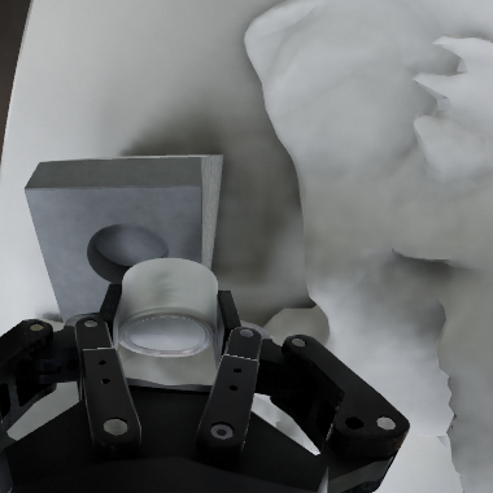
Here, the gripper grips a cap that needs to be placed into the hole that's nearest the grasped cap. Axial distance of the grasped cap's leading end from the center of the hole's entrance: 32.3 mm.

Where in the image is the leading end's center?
[170, 286]
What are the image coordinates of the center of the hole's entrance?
[128, 257]
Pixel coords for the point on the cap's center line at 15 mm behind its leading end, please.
[168, 314]
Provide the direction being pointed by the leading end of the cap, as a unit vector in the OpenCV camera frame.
[0.05, -0.73, 0.68]
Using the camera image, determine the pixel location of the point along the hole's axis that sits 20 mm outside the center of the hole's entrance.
[124, 283]
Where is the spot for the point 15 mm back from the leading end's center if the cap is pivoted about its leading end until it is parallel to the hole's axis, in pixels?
[168, 311]
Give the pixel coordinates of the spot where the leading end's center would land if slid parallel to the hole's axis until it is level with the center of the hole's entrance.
[172, 242]
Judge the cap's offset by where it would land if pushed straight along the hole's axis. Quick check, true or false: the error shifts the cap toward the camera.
True
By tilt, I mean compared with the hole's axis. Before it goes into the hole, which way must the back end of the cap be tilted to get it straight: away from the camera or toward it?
The back end must be tilted 9° toward the camera.
